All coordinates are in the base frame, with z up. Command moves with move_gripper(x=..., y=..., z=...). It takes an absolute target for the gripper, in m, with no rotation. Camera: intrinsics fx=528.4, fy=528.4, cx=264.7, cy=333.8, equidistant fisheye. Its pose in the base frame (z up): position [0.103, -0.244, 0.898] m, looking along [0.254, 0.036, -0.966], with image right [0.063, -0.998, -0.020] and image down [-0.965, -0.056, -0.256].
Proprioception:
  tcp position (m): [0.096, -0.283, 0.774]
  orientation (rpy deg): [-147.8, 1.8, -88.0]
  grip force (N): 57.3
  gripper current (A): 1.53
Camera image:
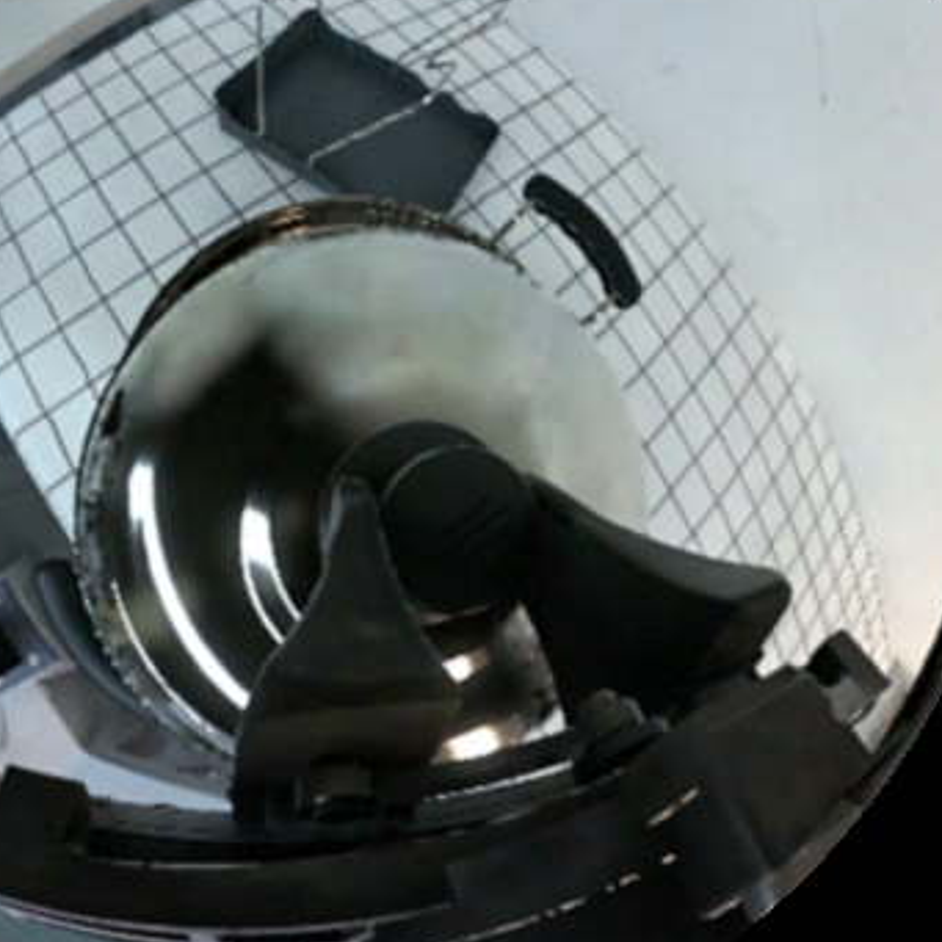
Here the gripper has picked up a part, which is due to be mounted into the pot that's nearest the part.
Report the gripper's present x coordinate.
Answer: 0.096 m
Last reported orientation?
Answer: [-147.8, 1.8, -88.0]
